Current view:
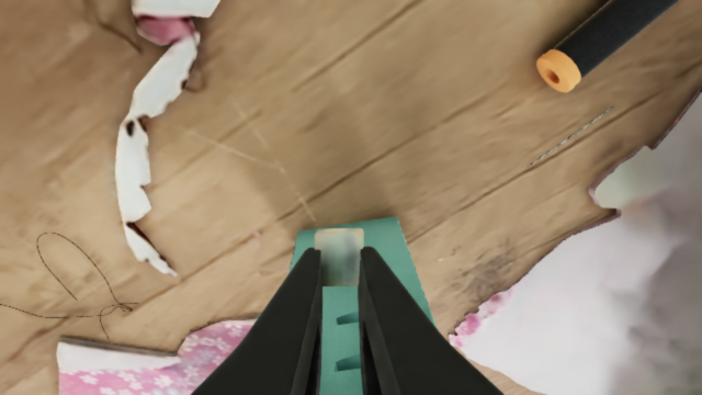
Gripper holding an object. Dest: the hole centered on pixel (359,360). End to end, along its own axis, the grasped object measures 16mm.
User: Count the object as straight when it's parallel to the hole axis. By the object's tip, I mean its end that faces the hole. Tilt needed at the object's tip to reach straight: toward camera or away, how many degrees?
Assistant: Toward, 12°
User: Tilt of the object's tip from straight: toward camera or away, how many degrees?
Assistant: Away, 12°
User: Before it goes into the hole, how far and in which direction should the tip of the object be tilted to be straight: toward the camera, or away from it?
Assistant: 12° toward the camera
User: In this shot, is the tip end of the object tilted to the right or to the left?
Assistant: It's tilted to the left.
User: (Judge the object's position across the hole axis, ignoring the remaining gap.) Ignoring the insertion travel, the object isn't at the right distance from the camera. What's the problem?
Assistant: It's too close to the camera.
